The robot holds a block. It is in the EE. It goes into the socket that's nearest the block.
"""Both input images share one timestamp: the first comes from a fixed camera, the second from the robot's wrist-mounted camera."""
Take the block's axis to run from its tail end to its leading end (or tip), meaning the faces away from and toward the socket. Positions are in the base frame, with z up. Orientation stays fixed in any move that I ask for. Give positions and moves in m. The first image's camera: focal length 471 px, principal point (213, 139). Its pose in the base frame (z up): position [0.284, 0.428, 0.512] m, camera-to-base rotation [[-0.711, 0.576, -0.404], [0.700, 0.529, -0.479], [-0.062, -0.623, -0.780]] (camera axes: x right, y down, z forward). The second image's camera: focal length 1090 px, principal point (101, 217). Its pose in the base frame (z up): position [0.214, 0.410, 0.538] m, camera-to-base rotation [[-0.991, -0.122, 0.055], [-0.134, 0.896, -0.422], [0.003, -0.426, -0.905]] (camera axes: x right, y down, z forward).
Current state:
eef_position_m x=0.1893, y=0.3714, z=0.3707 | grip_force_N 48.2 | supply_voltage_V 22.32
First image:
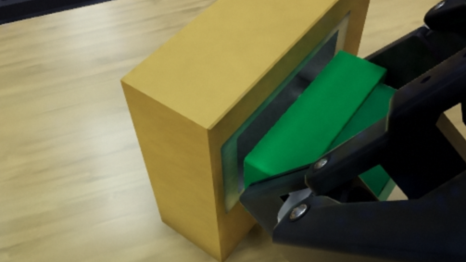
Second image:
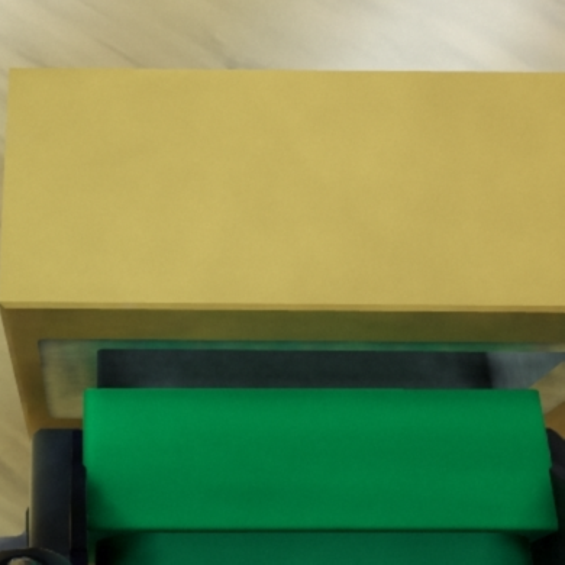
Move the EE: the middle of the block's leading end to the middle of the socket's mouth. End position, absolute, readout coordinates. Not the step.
x=0.1874, y=0.3675, z=0.3762
